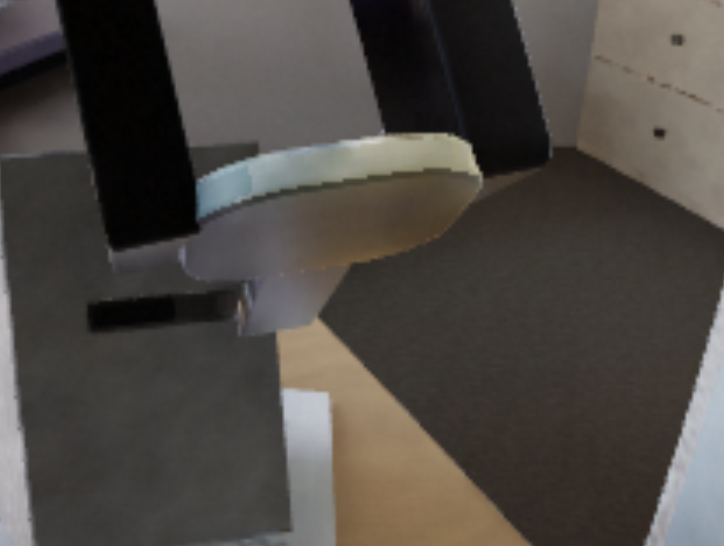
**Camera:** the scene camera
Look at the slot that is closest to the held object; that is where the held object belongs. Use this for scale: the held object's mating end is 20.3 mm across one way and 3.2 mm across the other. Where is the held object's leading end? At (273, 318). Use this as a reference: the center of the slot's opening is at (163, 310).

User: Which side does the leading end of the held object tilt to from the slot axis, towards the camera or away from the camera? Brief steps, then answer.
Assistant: Leading end at (273, 318)
50 mm back along its center line: (337, 178)
If it were straight, that would be at (518, 316)
The difference has a component of 157.2 px towards the camera
At about 12.0 px/mm, that's 157.2 / 12.0 = 13.1 mm
Its rear end leans asin(13.1 / 50) = 15° that way, so its leading end points away from the camera
Final answer: Away
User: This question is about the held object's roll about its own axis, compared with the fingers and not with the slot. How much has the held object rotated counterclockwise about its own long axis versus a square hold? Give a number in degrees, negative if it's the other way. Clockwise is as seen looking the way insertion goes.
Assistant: -3
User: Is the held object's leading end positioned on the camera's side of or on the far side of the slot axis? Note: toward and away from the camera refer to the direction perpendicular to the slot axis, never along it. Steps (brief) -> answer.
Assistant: Leading end at (273, 318), slot at (163, 310)
Gap along the axis ≈ 27.1 mm
Pushed straight in, it lands at (203, 320)
Its miss has a component of 39.0 px away from the camera
Scale that way ≈ 6.9 px/mm
Offset = 39.0 / 6.9 = 5.7 mm
Final answer: Far side
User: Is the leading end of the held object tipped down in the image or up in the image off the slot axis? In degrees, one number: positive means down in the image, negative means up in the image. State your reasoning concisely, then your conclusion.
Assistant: Leading end at (273, 318)
50 mm back along its center line: (337, 178)
If it were straight, that would be at (518, 316)
The difference has a component of 140.8 px up in the image
At about 13.84 px/mm, that's 140.8 / 13.84 = 10.2 mm
Its rear end leans asin(10.2 / 50) = 12° that way, so its leading end points down in the image
Final answer: 12
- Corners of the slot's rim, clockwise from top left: (86, 302), (235, 288), (238, 318), (89, 334)
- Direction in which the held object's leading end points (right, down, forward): [-0.03, 0.10, 0.99]
